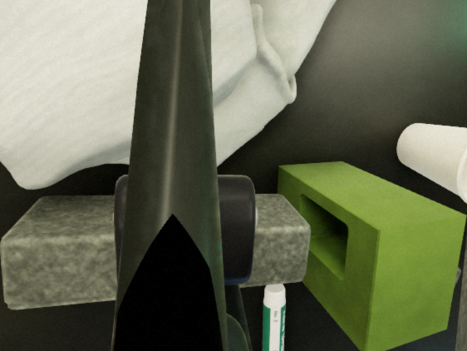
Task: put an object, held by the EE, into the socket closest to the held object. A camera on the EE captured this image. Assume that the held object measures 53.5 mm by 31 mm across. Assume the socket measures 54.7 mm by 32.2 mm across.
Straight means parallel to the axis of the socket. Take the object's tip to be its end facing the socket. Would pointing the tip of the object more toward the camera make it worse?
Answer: Yes

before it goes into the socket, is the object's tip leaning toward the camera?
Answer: yes

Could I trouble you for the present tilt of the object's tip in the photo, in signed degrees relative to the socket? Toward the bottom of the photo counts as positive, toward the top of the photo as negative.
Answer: +5.6°

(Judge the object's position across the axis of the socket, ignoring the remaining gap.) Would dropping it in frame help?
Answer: Yes

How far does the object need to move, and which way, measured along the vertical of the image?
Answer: 2.4 mm toward the bottom

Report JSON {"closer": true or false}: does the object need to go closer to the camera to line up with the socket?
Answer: {"closer": true}

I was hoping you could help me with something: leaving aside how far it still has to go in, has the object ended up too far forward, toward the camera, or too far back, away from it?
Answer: back
